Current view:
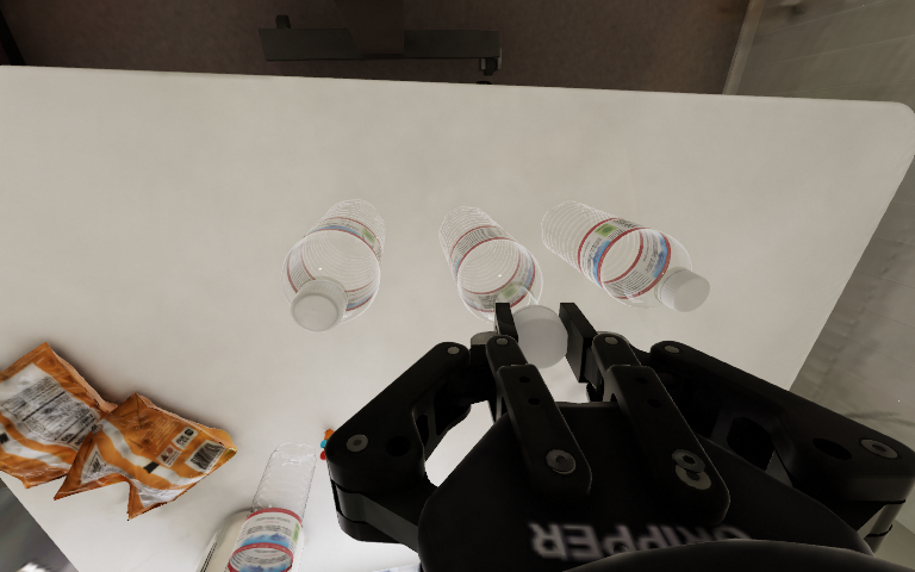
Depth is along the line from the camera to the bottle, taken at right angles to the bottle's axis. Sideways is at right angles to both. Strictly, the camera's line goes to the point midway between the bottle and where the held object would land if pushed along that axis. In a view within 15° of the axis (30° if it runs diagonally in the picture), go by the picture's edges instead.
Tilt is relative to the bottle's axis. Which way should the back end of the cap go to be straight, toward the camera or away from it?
Away from the camera, by 11°.
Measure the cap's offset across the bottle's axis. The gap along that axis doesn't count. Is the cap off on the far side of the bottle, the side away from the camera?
No
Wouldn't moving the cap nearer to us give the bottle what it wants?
No
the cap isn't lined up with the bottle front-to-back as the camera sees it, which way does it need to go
back, away from the camera
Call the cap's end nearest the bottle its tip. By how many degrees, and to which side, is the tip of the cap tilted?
7° to the right
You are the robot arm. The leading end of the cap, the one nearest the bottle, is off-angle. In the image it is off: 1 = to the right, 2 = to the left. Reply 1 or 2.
1
